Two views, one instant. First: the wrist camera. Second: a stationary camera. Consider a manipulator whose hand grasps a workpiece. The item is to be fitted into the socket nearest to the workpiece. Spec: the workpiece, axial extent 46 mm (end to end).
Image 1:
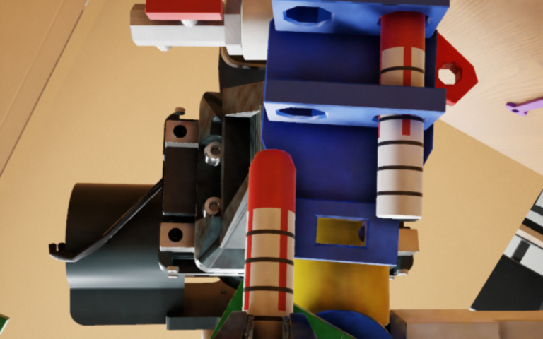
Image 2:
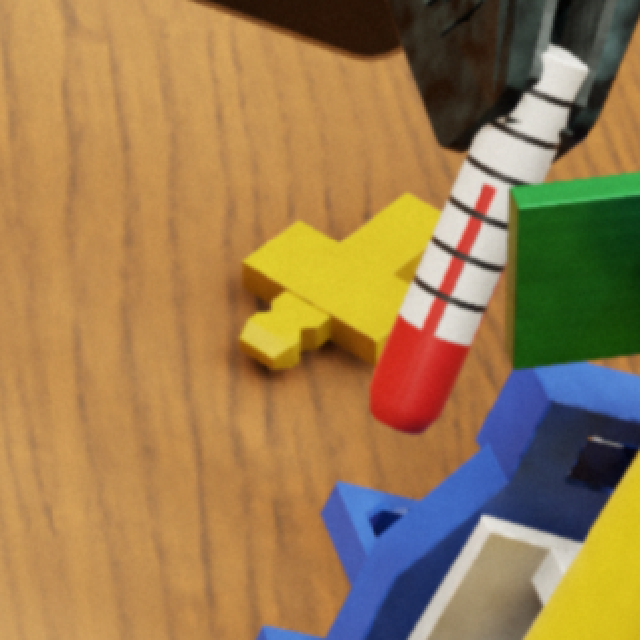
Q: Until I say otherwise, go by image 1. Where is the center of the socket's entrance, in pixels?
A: [301, 113]
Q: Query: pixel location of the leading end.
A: [273, 154]
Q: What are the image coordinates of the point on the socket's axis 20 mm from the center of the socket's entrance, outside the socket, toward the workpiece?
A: [296, 209]
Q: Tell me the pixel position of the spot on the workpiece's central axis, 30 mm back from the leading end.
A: [267, 312]
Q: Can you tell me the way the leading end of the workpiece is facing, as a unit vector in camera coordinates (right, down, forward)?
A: [0.03, -0.94, 0.34]
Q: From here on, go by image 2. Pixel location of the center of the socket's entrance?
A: [411, 534]
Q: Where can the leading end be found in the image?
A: [394, 423]
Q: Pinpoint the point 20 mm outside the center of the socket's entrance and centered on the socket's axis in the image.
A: [488, 393]
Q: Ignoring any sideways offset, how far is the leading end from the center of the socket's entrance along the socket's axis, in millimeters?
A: 9.8 mm
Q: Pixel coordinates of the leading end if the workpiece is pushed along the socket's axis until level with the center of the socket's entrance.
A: [358, 491]
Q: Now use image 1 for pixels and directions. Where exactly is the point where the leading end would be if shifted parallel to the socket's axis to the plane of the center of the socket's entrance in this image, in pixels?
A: [276, 105]
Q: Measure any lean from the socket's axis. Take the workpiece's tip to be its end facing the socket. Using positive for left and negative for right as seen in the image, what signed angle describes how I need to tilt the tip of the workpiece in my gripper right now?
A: -2°
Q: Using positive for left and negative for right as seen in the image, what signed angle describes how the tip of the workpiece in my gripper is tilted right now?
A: 2°
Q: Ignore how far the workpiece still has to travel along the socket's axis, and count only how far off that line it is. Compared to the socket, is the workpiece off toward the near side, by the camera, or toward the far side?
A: Toward the near side, 6.2 mm.
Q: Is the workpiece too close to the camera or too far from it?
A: Too close
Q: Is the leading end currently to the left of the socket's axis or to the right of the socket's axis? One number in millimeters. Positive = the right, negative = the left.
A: -5.3
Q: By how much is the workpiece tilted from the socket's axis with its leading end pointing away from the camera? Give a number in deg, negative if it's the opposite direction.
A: +13
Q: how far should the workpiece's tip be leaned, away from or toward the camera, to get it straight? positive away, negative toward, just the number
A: -13°
